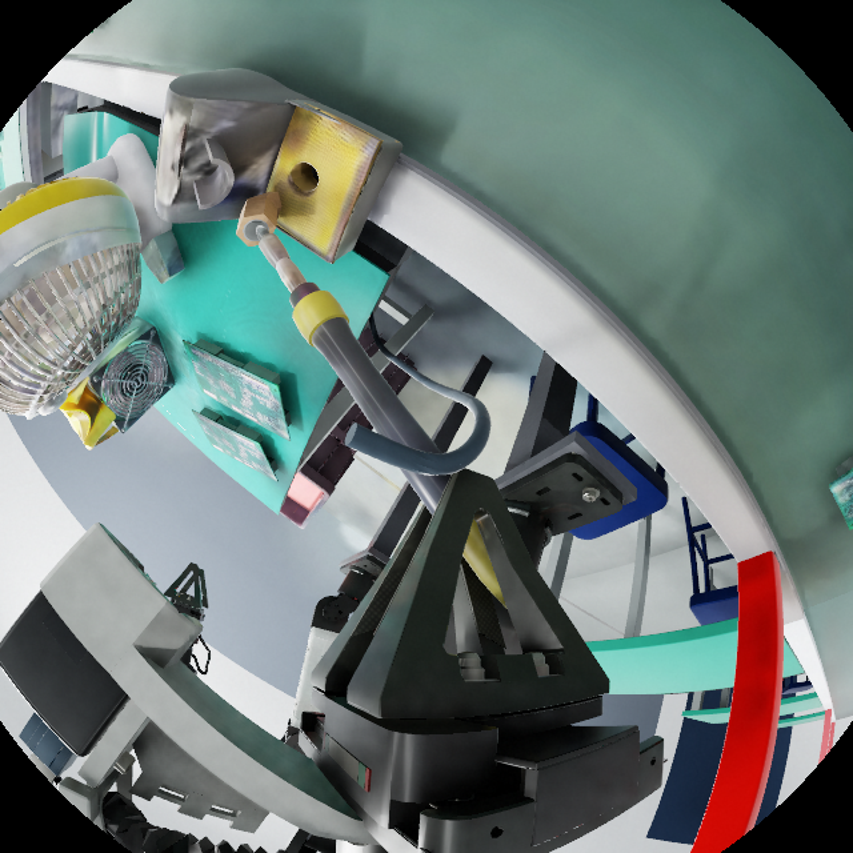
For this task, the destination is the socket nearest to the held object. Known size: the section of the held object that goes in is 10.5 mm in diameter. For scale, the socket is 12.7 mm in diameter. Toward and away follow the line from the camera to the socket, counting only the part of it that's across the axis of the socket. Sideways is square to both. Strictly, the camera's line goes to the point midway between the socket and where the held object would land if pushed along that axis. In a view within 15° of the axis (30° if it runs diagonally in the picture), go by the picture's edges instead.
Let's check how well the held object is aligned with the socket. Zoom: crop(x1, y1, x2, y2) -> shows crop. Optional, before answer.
crop(170, 180, 310, 320)
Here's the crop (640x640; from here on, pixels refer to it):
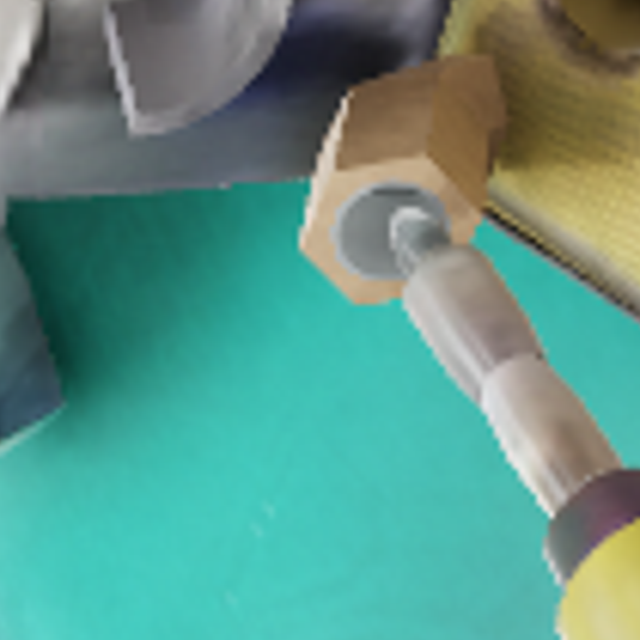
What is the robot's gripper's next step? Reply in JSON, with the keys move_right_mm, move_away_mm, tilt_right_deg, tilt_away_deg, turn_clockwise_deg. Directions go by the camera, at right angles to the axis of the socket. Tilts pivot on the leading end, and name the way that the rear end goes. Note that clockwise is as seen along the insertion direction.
{"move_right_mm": -1.0, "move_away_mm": 3.2, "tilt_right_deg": -22, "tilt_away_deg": -2, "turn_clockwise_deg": 0}
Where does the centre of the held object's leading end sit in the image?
[401, 214]
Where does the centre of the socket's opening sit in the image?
[390, 232]
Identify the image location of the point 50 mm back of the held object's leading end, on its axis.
[567, 461]
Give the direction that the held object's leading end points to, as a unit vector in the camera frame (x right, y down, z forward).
[-0.58, -0.79, 0.19]
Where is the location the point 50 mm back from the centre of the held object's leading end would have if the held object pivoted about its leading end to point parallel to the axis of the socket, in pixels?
[376, 466]
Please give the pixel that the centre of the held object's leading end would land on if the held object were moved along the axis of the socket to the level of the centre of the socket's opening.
[401, 209]
